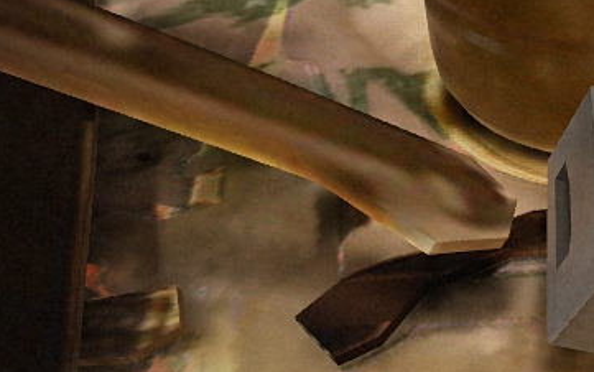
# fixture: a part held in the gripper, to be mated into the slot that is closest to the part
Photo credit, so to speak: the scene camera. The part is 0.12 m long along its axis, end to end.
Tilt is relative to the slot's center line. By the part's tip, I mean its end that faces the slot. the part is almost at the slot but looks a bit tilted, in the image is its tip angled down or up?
its tip is angled down.
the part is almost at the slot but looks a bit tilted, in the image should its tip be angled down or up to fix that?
its tip should be angled up.
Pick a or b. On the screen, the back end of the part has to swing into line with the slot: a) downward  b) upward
a
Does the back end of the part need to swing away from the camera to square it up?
Yes
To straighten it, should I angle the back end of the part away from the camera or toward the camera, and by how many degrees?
Away from the camera, 4.8 degrees
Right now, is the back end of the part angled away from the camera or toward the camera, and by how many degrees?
Toward the camera, 4.8 degrees
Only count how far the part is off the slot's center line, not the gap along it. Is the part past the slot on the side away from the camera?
No
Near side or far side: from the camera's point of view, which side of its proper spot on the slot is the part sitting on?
Near side
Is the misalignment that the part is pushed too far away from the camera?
No
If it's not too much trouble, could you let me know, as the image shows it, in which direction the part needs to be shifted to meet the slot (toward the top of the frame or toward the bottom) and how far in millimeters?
Toward the top of the frame, 3.7 mm
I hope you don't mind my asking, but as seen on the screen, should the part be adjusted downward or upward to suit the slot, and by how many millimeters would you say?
Upward, 3.7 mm
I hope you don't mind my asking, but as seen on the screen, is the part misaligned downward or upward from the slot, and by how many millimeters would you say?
Downward, 3.7 mm
